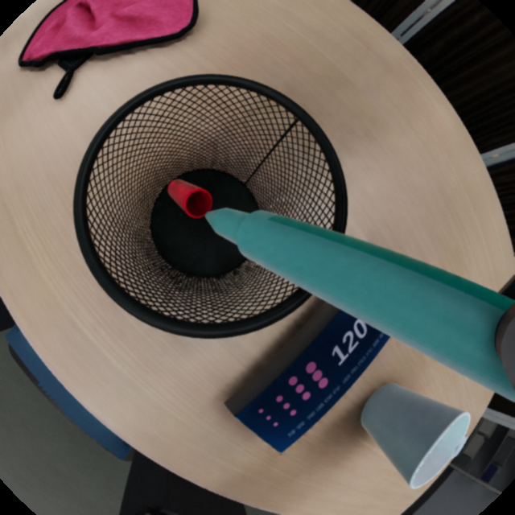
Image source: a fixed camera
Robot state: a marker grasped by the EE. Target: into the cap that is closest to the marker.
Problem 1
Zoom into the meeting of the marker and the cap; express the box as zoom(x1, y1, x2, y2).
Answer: zoom(150, 150, 260, 260)
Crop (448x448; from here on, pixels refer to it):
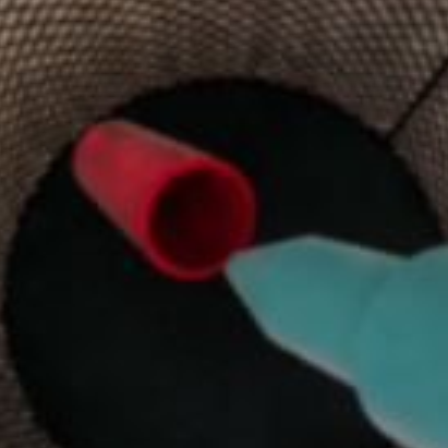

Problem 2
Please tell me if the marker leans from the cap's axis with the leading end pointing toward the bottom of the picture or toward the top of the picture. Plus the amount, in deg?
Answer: 6 deg down

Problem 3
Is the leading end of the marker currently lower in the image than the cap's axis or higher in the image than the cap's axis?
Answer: Higher

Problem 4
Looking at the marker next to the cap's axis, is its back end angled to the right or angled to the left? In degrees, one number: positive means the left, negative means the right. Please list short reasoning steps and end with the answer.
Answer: Leading end at (236, 266)
30 mm back along its center line: (398, 330)
If it were straight, that would be at (378, 371)
The difference has a component of 23.3 px to the right
At about 10.79 px/mm, that's 23.3 / 10.79 = 2.2 mm
Its back end leans asin(2.2 / 30) = 4° that way, so its leading end points to the left
Answer: -4

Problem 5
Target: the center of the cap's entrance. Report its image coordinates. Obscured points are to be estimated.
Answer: (199, 219)

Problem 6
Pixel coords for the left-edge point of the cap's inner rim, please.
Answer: (149, 231)

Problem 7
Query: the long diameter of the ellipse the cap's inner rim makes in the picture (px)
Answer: 106

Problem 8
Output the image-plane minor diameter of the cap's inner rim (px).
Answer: 94

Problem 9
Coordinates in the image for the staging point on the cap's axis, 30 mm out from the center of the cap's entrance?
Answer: (300, 289)

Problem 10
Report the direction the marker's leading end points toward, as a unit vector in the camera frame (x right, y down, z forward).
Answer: [-0.61, -0.32, 0.72]

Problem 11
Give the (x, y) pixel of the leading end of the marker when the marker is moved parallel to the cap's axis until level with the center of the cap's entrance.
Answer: (166, 214)

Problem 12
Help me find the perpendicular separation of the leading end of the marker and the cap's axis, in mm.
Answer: 4.8
